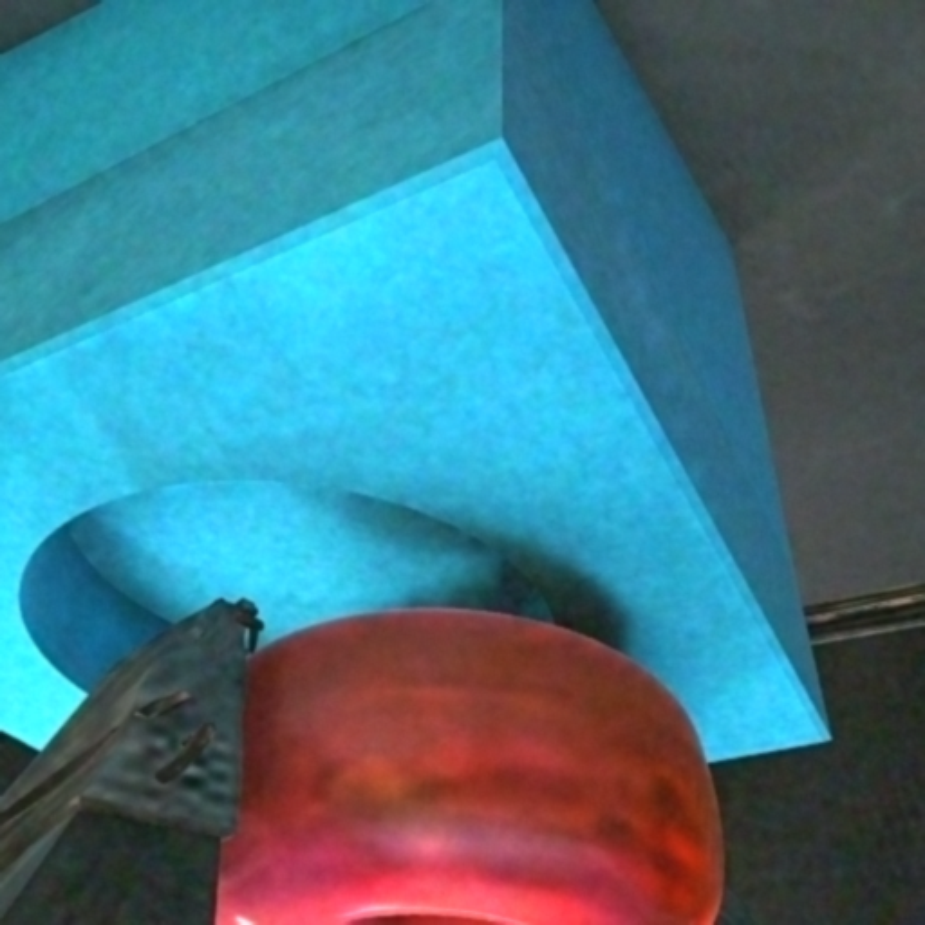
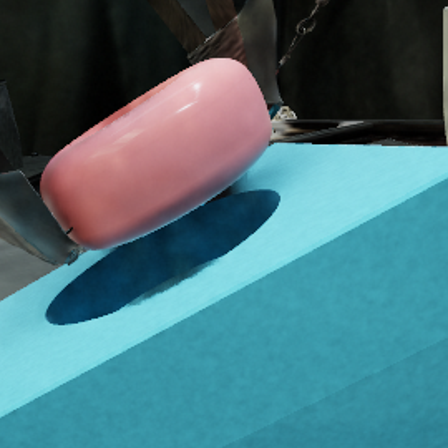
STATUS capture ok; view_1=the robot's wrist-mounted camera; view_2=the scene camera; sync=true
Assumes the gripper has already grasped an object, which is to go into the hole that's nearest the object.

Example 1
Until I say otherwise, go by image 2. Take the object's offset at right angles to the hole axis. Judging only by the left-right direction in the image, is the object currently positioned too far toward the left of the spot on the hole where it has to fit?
No
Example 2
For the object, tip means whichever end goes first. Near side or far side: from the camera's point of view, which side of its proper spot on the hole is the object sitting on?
Far side
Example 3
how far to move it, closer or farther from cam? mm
closer, 15.9 mm
